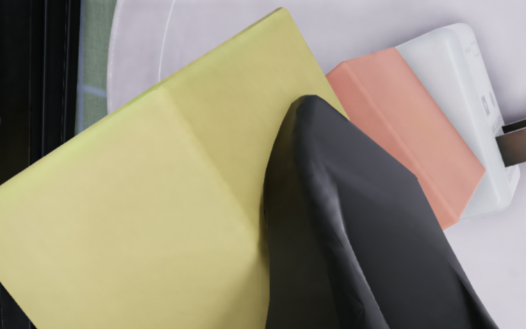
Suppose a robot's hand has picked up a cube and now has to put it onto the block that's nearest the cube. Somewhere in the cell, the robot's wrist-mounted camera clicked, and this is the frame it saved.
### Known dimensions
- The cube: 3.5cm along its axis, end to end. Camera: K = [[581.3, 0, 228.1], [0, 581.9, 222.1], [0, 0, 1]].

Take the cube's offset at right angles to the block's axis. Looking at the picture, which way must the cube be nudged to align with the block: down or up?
Down

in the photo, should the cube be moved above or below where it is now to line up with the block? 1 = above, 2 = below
2

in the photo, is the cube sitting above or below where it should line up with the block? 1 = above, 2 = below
1

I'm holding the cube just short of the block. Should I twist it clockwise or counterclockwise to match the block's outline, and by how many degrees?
Counterclockwise, 11 degrees.

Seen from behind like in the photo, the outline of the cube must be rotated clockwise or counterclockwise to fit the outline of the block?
counterclockwise

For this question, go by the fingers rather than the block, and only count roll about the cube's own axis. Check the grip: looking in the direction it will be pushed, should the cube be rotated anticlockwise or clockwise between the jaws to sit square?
It should be rotated anticlockwise between the jaws.

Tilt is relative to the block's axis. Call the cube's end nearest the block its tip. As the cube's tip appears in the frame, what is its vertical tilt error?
Tip tilted up

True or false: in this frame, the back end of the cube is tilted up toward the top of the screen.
False

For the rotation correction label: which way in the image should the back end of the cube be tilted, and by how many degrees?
Left, 7°

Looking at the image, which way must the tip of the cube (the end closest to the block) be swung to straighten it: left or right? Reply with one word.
right

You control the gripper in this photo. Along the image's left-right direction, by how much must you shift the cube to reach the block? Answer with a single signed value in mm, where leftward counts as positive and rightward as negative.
-2.7 mm

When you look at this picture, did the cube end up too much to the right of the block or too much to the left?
left
